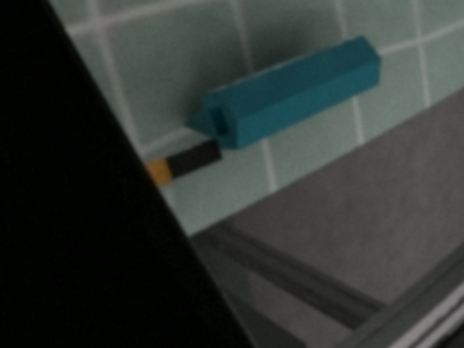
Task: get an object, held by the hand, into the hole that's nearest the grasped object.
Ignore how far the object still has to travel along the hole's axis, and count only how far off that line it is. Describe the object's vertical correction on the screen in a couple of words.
Move it up
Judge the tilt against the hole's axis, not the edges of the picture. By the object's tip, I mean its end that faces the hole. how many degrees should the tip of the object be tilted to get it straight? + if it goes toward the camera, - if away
+11°
